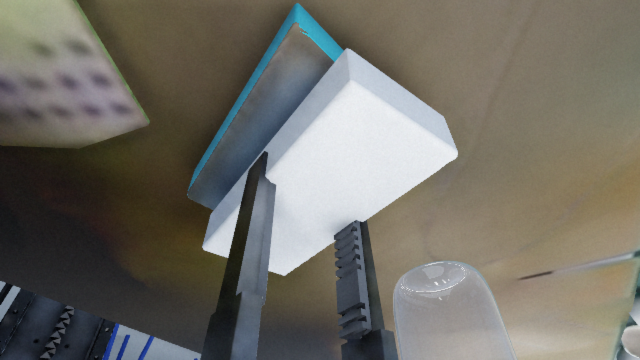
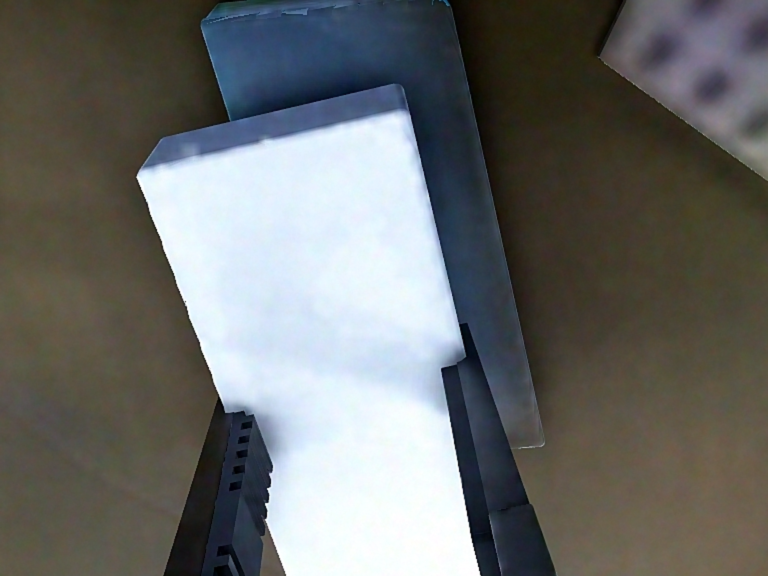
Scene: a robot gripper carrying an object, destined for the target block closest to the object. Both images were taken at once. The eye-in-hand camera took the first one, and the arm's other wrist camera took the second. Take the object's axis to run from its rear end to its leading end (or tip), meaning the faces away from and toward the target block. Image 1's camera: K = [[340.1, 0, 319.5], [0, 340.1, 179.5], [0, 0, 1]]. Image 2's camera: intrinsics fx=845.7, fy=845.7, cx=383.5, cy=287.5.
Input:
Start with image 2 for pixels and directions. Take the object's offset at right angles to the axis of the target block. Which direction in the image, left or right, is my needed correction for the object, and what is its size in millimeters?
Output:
Right, 10.2 mm
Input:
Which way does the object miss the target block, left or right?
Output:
left
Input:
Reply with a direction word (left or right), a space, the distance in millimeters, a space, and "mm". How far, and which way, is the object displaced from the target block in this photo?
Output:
left 10.2 mm
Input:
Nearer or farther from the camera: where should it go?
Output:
nearer
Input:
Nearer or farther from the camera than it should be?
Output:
farther
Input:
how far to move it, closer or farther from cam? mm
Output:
closer, 14.7 mm
